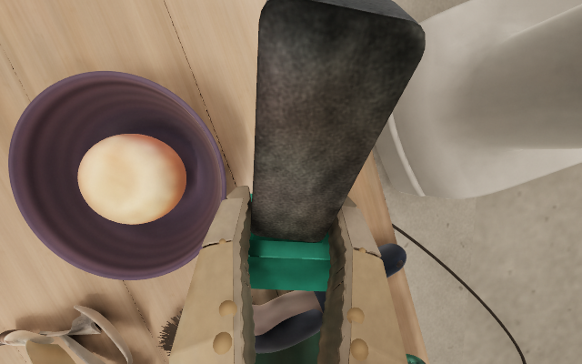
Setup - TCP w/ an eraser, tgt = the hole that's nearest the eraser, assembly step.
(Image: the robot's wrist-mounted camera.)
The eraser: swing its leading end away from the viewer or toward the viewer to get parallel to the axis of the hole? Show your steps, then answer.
If it were straight, the eraser would be seen about 42° from end-on
It's seen about 32° from end-on
Its tail end leans 42 - 32 = 10° toward the viewer, so its leading end points away from the viewer
Final answer: Toward

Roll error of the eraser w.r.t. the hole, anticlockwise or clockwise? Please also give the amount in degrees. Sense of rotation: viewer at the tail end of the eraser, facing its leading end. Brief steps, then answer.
Across its leading end, its midline runs from (257,216) to (316,224)
Matched to the hole, that would run from (257,217) to (316,223)
So it's rolled about 1° clockwise
Final answer: Clockwise, 1°

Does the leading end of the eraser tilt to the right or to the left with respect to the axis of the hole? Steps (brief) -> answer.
Leading end at (287,220)
50 mm back along its center line: (299,173)
If it were straight, that would be at (292,162)
The difference has a component of 8.0 px to the right
At about 1.77 px/mm, that's 8.0 / 1.77 = 4.5 mm
Its tail end leans asin(4.5 / 50) = 5° that way, so its leading end points to the left
Final answer: Left
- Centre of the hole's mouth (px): (286,222)
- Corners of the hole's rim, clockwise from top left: (255,205), (318,208), (323,243), (249,239)
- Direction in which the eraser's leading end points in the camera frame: [-0.15, 0.65, 0.75]
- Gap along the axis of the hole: 4.5 mm
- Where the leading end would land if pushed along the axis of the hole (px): (286,224)
